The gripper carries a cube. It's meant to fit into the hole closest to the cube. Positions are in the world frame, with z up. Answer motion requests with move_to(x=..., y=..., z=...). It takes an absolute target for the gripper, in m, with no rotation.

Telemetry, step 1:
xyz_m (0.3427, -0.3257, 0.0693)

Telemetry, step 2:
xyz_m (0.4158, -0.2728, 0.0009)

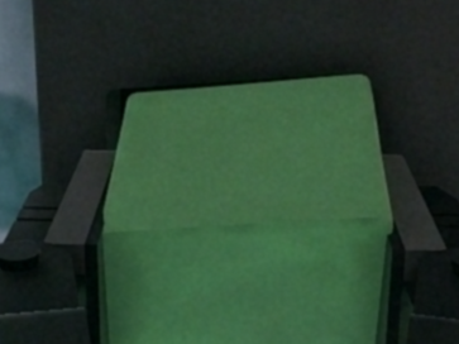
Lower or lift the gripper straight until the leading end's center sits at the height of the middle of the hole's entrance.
move_to(x=0.4158, y=-0.2728, z=-0.0022)
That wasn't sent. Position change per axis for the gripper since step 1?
(0.0731, 0.0529, -0.0684)
